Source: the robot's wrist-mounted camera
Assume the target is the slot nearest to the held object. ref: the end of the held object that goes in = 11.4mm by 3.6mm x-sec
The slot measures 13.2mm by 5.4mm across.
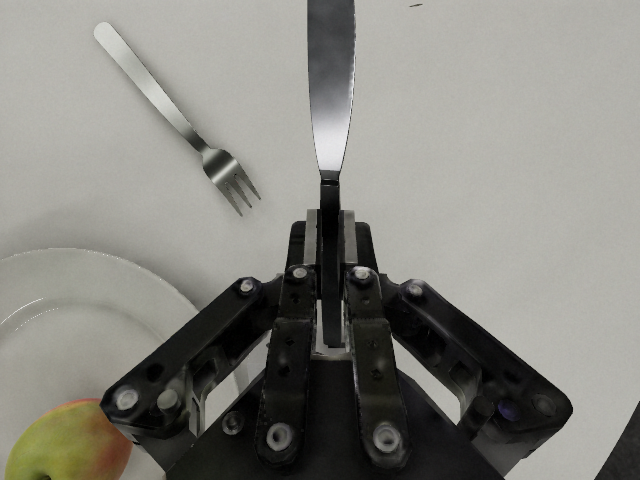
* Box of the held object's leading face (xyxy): [323, 340, 341, 347]
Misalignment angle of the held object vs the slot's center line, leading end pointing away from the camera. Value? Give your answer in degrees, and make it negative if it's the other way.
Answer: 10
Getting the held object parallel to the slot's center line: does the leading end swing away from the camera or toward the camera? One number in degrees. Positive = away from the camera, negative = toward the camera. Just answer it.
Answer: -10
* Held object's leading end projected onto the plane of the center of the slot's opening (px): x=332, y=344
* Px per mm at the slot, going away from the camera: 1.1
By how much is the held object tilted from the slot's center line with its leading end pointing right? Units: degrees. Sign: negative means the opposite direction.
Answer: 0
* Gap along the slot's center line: 0.5 mm
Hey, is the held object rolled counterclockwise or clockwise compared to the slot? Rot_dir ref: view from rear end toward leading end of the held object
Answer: Clockwise
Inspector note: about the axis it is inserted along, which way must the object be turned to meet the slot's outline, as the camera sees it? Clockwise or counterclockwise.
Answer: counterclockwise
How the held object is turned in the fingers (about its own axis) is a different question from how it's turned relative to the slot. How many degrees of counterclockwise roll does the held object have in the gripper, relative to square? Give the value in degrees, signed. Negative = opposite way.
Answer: -12
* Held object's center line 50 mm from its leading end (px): x=331, y=283
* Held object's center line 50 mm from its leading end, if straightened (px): x=331, y=273
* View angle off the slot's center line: 49 degrees
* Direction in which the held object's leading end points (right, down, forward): [0.03, 0.82, 0.57]
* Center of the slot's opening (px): x=338, y=345
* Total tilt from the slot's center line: 10 degrees
